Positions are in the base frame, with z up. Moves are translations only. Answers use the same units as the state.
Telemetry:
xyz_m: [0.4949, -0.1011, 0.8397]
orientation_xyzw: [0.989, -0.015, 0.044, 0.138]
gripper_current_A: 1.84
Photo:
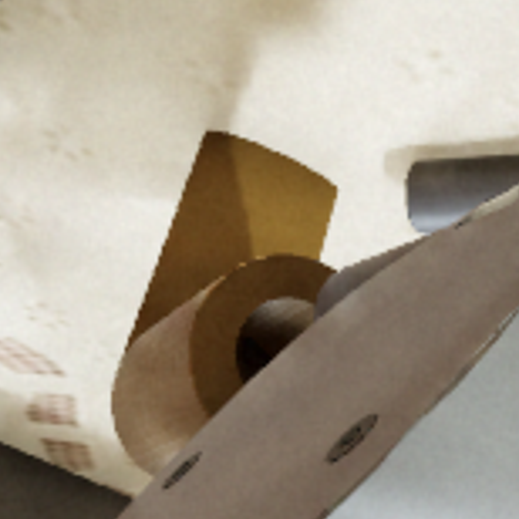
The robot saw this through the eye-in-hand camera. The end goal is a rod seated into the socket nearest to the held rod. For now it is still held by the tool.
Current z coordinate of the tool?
0.8397

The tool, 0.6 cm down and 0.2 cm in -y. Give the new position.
[0.4949, -0.1031, 0.8337]
